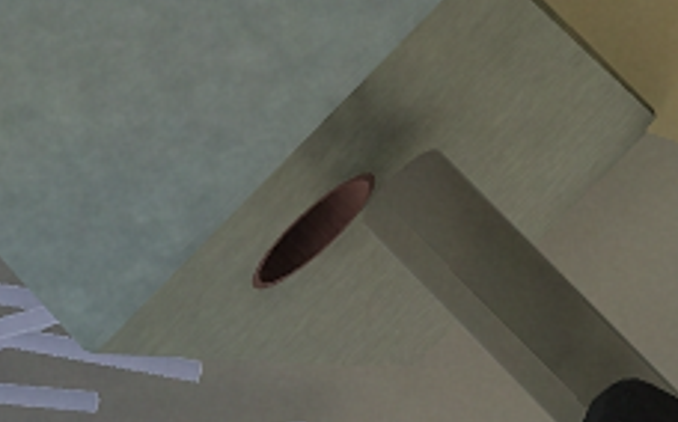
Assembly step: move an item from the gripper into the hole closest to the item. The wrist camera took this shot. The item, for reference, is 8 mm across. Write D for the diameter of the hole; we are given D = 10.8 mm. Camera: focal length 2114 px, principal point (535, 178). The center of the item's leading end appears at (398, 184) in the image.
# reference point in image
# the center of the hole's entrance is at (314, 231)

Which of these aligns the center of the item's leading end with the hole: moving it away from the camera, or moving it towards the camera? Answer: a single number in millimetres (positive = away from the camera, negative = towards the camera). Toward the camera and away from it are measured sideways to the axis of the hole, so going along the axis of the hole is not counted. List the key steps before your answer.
Leading end at (398, 184), hole at (314, 231)
Gap along the axis ≈ 2.0 mm
Pushed straight in, it lands at (381, 166)
Its miss has a component of 1.5 px towards the camera
Scale that way ≈ 3.41 px/mm
Offset = 1.5 / 3.41 = 0.4 mm
Final answer: 0.4
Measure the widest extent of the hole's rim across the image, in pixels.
145 px
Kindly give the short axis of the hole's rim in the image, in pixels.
37 px
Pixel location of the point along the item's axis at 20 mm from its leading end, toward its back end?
(586, 375)
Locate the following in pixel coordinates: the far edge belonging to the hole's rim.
(327, 243)
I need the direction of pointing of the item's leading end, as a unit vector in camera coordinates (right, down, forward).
[-0.70, -0.70, 0.18]
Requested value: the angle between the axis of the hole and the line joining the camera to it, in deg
75°
